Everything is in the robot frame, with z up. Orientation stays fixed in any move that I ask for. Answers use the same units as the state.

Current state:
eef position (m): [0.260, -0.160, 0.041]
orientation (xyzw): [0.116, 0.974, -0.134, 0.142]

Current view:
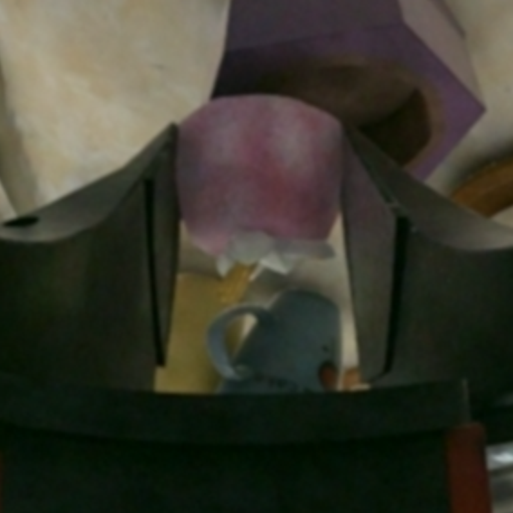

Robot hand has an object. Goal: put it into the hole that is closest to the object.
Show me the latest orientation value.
[0.116, 0.974, -0.134, 0.142]
